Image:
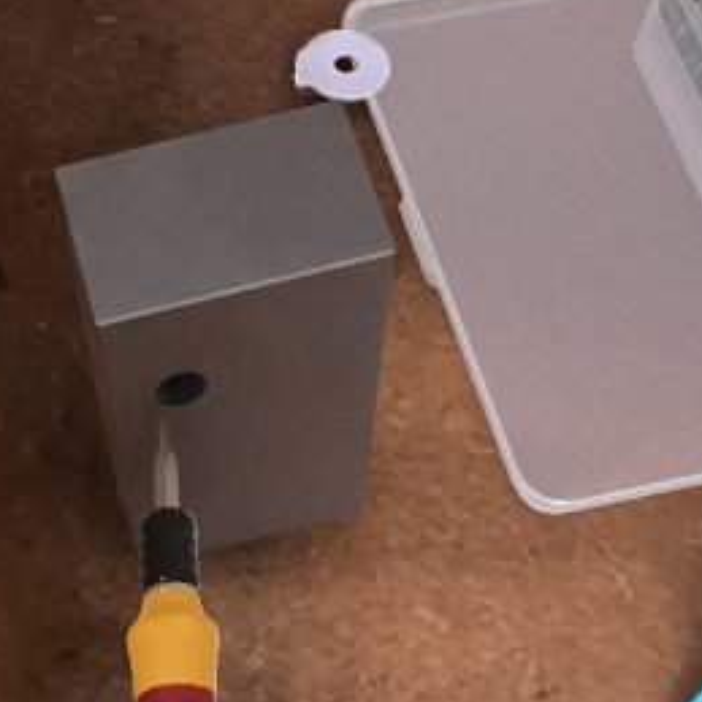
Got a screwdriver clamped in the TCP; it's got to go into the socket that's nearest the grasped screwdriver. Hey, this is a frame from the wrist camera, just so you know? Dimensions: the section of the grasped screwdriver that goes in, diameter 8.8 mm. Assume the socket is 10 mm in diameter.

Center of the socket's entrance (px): [180, 389]
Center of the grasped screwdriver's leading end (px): [163, 419]
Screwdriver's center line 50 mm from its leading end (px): [174, 673]
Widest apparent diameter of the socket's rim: 55 px
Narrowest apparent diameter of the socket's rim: 31 px
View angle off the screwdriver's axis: 57°
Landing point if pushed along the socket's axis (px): [156, 394]
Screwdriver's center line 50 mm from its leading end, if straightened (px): [231, 664]

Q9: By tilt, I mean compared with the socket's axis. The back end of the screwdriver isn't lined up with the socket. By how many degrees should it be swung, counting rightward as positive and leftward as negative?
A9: +11°

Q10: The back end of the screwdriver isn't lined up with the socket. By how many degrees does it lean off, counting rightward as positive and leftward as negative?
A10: -11°
